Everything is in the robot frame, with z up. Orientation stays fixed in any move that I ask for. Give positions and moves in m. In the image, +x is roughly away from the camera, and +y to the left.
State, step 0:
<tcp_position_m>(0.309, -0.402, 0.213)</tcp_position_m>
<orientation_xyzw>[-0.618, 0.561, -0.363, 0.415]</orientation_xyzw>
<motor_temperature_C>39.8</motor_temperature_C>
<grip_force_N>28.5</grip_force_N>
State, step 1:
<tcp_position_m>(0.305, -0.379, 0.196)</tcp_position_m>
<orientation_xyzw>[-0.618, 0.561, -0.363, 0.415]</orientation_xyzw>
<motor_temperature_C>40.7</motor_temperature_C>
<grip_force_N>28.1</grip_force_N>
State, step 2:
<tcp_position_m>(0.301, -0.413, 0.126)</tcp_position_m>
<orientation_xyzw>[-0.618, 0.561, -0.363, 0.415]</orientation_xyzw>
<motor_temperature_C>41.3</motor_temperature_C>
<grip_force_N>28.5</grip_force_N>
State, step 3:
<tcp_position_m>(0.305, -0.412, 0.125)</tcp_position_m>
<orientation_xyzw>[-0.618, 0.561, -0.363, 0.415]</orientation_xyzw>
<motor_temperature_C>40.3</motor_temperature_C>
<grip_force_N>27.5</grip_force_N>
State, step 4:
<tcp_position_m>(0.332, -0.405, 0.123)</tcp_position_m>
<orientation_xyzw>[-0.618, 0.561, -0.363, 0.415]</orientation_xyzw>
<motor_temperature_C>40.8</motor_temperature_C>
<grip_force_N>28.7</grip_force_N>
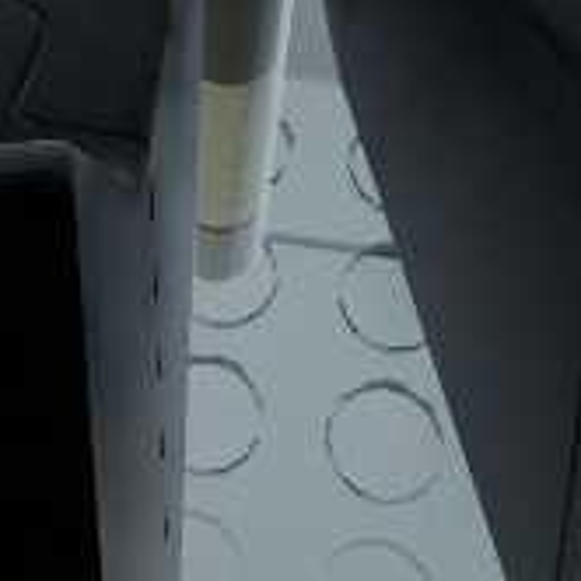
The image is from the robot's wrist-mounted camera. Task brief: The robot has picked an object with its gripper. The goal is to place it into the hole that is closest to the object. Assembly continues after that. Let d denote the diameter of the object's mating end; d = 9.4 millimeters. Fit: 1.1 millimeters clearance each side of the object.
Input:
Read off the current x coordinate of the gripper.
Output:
0.332 m
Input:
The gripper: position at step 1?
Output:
(0.305, -0.379, 0.196)
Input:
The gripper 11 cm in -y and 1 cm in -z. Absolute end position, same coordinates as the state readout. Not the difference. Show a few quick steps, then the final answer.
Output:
Now at (0.332, -0.405, 0.123)
Move by (0.000, -0.110, -0.010)
x: 0.332 + 0.000 = 0.332
y: -0.405 - 0.110 = -0.515
z: 0.123 - 0.010 = 0.113
Answer: (0.332, -0.515, 0.113)
